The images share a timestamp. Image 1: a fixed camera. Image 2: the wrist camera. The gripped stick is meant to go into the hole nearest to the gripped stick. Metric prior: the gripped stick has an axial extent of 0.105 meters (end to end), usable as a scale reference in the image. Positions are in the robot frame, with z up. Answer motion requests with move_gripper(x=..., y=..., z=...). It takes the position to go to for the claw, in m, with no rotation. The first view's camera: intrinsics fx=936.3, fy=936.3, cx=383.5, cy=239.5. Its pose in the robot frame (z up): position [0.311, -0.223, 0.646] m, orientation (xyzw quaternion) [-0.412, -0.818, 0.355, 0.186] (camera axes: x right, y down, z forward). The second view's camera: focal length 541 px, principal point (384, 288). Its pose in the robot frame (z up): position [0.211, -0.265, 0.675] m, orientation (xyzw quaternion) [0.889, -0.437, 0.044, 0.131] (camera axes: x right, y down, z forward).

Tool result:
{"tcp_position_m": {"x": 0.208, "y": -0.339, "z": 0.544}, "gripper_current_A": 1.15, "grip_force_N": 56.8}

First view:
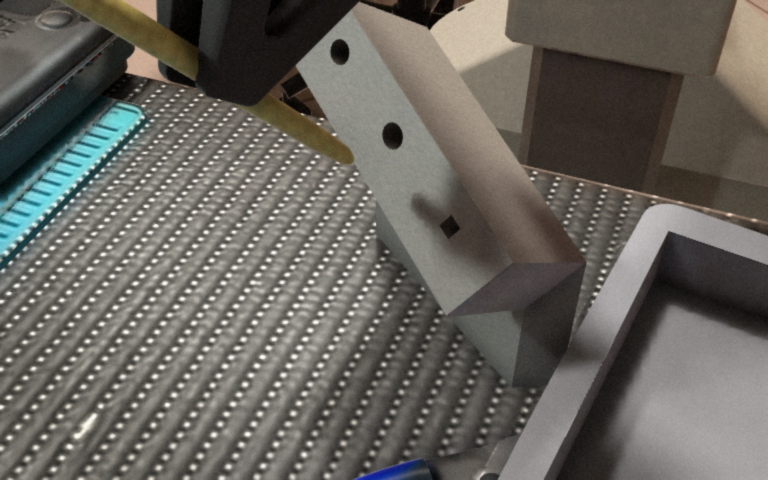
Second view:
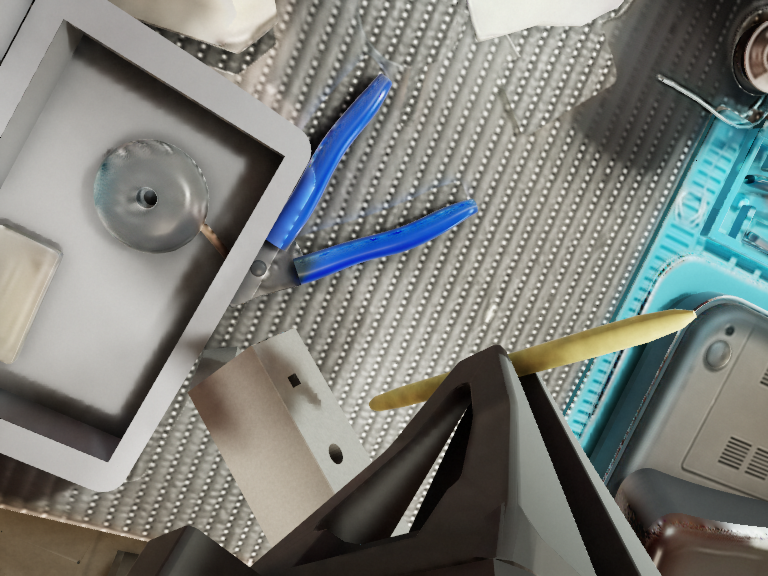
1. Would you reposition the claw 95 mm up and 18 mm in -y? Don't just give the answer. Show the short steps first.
Now at {"x": 0.208, "y": -0.339, "z": 0.544}
Move by {"x": 0.000, "y": -0.018, "z": 0.095}
x: 0.208 + 0.000 = 0.208
y: -0.339 - 0.018 = -0.357
z: 0.544 + 0.095 = 0.639
So: move_gripper(x=0.208, y=-0.357, z=0.639)
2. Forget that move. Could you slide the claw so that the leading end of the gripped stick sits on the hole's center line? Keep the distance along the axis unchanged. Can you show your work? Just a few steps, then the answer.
Now at {"x": 0.208, "y": -0.339, "z": 0.544}
Move by {"x": -0.004, "y": -0.007, "z": 0.004}
x: 0.208 - 0.004 = 0.204
y: -0.339 - 0.007 = -0.346
z: 0.544 + 0.004 = 0.548
So: move_gripper(x=0.204, y=-0.346, z=0.548)
